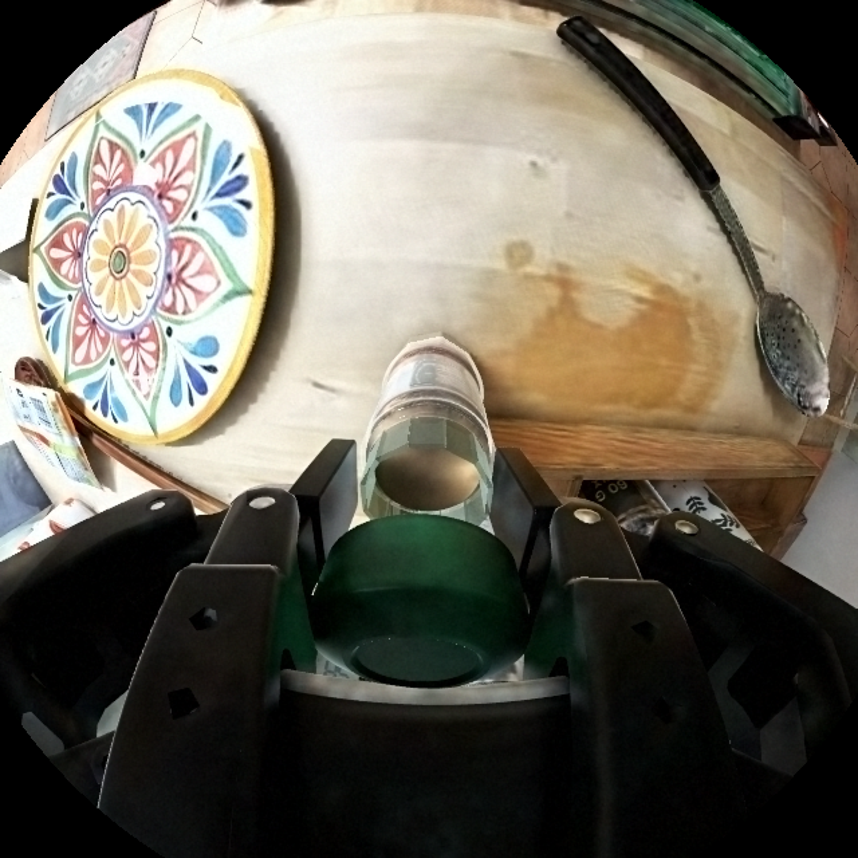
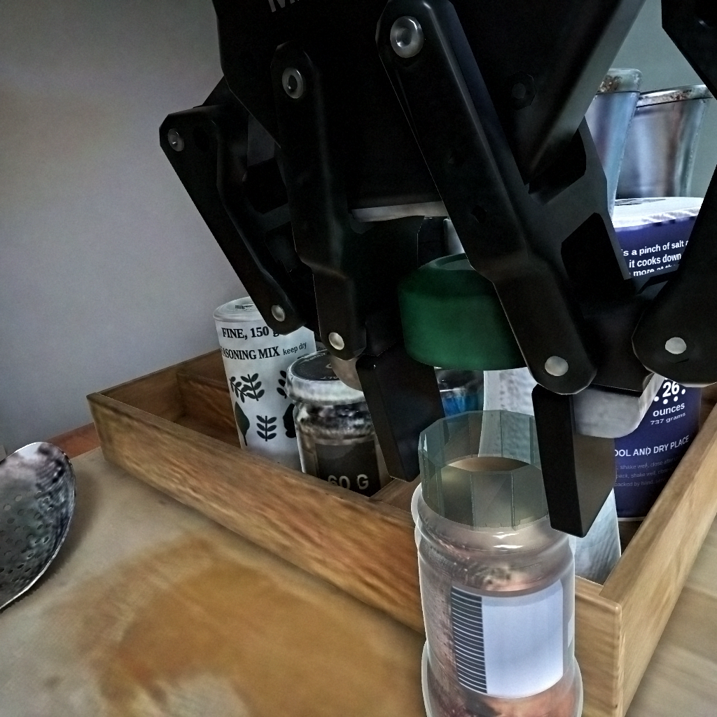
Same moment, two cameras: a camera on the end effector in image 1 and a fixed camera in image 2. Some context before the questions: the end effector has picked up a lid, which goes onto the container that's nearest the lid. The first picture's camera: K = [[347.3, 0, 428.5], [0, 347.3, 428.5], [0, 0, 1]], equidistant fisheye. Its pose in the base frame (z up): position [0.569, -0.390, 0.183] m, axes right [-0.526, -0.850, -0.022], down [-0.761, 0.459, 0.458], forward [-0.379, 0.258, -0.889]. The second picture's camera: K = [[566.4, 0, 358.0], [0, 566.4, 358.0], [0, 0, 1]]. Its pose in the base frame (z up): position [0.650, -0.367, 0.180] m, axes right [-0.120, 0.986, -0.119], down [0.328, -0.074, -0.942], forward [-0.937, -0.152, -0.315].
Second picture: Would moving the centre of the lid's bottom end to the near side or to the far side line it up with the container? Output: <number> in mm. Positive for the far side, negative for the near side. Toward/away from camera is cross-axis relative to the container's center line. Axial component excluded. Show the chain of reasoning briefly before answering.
The second picture: leading end at [489, 341], container at [487, 438]
The first picture: leading end at [420, 582], container at [426, 500]
Let g be the gap along the axis, d the offset away from the second picture's camera, and s the offset to the right in the second picture
s ≈ 1.6 mm
In the second picture it looks 22.6 mm out along the axis: 0.89 g + 0.46 d = 22.6
In the first picture it looks -0.3 mm across the axis (right is positive): 0.5 d - 0.87 s = -0.3
Solving: g = 24.3 mm, d = 2.2 mm
=> -2.2
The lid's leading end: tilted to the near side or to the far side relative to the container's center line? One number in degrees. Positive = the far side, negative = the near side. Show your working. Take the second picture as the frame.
Leading end at [489, 341]
10 mm back along its center line: [487, 300]
If it were straight, that would be at [487, 300]
The difference has a component of 0.0 px to the far side
At about 1.04 px/mm, that's 0.0 / 1.04 = 0.0 mm
Its back end leans asin(0.0 / 10) = 0° that way
=> 0
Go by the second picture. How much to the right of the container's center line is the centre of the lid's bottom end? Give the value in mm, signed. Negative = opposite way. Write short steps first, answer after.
Leading end at [489, 341], container at [487, 438]
Gap along the axis ≈ 24.3 mm
Pushed straight on, it lands at [493, 434]
Its miss has a component of 6.7 px right
Scale that way ≈ 4.14 px/mm
Offset = 6.7 / 4.14 = 1.6 mm
=> 1.6
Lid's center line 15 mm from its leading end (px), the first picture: [417, 645]
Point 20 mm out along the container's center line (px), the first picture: [423, 559]
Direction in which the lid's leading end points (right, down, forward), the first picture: [0.02, -0.46, 0.89]
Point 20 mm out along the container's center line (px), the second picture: [483, 362]
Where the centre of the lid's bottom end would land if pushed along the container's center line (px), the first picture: [424, 508]
